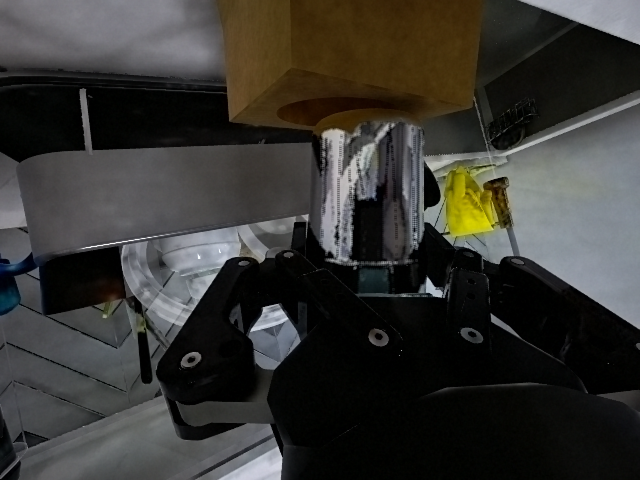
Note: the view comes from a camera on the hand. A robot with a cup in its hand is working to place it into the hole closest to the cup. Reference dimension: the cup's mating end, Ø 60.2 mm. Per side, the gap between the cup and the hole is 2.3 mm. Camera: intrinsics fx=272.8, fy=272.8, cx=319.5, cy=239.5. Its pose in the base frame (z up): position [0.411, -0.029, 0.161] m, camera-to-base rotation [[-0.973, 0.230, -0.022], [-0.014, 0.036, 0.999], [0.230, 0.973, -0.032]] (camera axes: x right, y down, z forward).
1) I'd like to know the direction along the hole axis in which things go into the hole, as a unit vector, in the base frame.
[-0.22, -0.25, -0.94]

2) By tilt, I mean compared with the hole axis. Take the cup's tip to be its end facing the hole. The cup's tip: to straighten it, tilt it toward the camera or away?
Toward, by 4°.

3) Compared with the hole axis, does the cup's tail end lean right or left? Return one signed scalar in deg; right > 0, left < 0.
0

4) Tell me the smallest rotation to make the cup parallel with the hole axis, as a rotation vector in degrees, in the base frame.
[-4, 0, 1]

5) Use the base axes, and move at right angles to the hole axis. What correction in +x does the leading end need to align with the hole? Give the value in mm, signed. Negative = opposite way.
14.9

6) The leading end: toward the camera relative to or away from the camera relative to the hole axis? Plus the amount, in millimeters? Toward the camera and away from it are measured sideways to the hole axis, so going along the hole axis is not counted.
Unclear from this view: probably between 4.0 mm toward and 6.0 mm away. I'd look again from closer, or from another side.

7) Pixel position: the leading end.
[366, 123]

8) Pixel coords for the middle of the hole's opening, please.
[337, 115]

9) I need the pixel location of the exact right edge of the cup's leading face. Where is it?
[418, 122]

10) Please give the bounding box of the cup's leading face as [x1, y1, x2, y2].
[316, 106, 420, 136]

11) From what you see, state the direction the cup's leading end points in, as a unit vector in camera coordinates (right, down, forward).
[0.00, -0.99, -0.13]

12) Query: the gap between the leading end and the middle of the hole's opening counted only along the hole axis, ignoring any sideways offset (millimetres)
4.8 mm

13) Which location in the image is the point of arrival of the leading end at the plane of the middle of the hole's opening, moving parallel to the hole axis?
[366, 114]

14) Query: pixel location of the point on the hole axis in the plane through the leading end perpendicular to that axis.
[337, 124]

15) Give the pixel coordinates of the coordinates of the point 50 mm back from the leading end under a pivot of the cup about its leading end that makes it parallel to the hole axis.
[363, 217]

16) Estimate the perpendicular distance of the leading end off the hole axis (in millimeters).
15.6 mm
